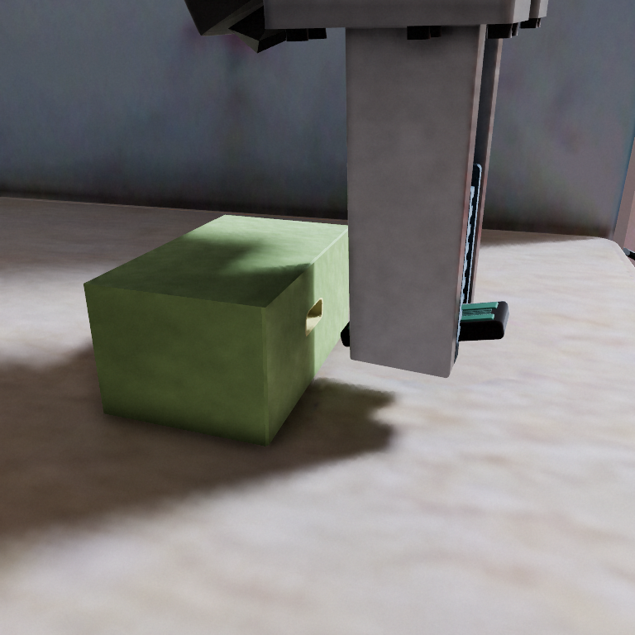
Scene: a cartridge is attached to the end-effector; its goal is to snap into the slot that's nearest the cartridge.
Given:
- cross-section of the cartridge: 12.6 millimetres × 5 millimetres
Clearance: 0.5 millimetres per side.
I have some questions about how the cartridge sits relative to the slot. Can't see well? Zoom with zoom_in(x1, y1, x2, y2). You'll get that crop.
zoom_in(260, 170, 510, 420)
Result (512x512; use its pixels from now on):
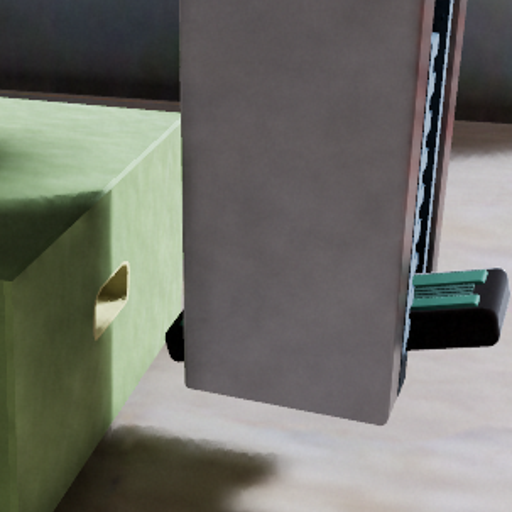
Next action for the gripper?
Tilt the cartridge's back end 11° toward the bottom of the picture and 12° further from the camera, pivoting on its leading end. Twist it 5° clockwise, as seen from its back end. Move the cartridge 2.5 mm toward the top of the picture and 0.9 mm nearer to the camera. Then slide it straight in.
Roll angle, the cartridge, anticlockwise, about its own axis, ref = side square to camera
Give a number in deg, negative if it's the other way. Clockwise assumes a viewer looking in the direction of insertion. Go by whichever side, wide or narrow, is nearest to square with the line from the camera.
+26
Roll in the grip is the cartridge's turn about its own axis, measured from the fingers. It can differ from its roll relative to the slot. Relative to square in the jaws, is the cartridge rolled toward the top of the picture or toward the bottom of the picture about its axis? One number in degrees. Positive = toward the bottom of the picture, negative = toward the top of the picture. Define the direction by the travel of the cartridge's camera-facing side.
+1
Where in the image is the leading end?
[181, 326]
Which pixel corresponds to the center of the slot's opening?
[112, 297]
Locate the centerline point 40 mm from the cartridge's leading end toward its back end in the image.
[504, 305]
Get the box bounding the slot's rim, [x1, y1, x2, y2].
[95, 264, 127, 335]
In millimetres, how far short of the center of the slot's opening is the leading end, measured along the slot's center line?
9.4 mm
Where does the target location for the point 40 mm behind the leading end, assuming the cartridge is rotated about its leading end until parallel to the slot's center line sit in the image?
[506, 371]
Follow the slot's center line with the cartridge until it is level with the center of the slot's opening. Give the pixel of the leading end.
[111, 316]
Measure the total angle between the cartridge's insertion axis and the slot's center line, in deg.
16°
